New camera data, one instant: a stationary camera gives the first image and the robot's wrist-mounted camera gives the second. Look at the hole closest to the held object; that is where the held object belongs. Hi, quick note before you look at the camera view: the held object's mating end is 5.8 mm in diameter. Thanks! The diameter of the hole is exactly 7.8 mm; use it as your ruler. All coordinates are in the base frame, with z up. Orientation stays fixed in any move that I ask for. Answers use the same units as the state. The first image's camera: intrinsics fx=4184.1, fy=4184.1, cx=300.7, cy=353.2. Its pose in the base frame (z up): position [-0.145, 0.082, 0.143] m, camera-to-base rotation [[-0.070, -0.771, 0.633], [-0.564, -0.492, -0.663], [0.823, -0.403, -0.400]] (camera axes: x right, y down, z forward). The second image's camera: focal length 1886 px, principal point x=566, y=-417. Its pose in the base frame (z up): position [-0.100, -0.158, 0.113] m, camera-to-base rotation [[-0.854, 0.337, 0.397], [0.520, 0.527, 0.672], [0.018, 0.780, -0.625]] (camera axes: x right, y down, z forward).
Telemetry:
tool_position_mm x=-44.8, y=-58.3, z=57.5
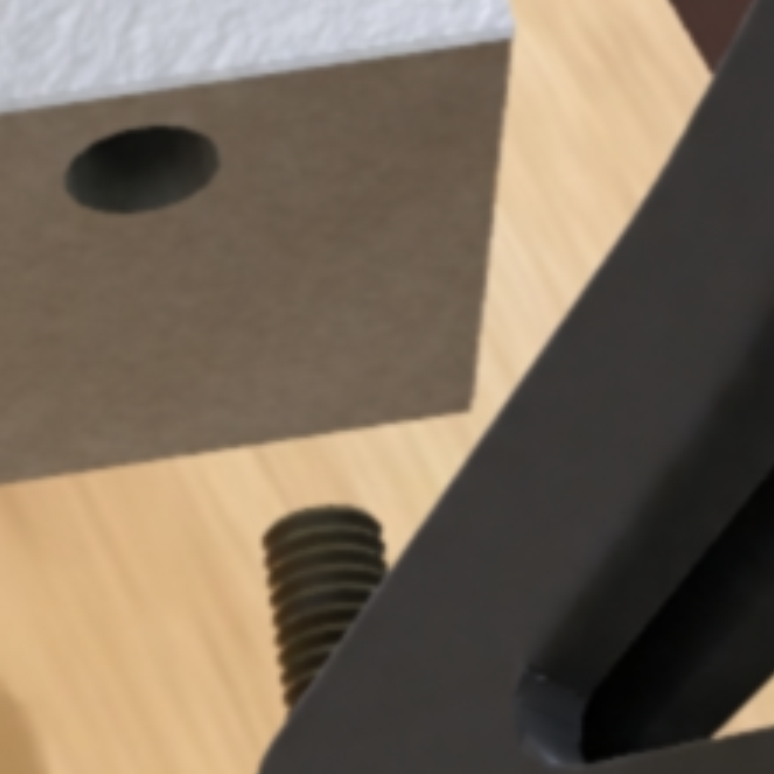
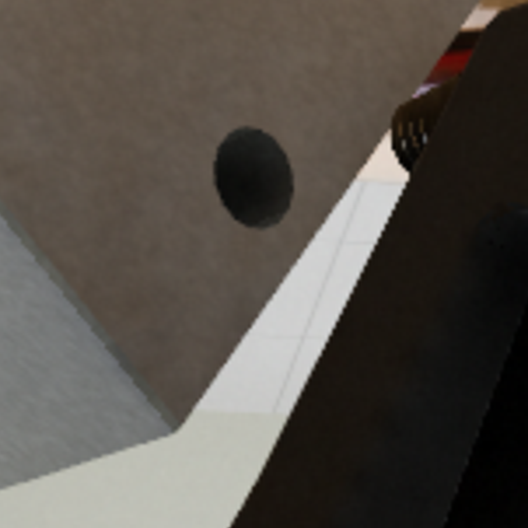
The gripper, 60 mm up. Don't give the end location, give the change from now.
x=0.0, y=0.0, z=60.0
